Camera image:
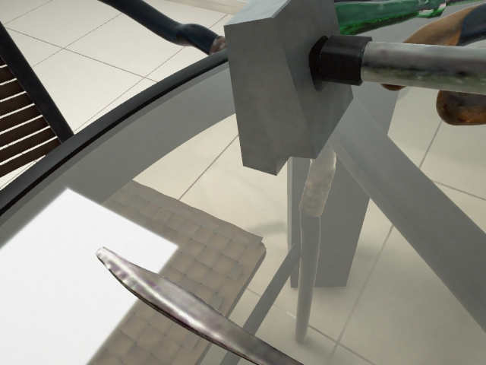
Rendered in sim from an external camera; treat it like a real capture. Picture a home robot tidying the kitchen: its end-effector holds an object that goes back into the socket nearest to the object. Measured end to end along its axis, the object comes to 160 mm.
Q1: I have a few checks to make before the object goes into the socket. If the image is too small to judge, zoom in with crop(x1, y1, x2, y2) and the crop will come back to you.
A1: crop(210, 0, 470, 260)
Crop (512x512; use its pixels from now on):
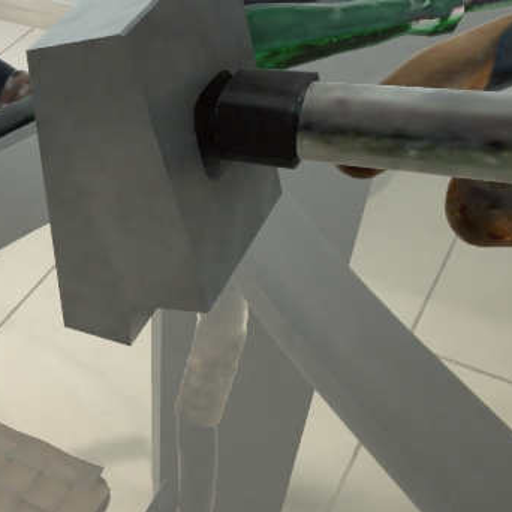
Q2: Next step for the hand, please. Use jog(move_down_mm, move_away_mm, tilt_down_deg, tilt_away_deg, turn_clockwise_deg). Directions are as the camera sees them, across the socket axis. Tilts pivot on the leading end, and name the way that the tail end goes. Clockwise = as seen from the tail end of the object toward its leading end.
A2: jog(1.8, 0.9, -9, -6, 0)
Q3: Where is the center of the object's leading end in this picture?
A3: [226, 114]
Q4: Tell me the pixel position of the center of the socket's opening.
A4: [220, 125]
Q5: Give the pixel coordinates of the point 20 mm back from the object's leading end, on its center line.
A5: [342, 124]
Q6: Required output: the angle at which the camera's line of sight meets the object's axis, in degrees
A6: 70.3°
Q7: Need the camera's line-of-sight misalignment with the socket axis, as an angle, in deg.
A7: 63.2°
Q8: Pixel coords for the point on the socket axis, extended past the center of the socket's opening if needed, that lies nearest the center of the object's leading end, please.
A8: [229, 125]
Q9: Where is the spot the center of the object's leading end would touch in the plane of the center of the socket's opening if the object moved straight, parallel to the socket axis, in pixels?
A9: [217, 115]
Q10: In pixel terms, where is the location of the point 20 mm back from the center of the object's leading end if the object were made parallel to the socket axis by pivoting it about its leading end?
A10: [340, 105]
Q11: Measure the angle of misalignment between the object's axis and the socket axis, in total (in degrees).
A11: 10.8°
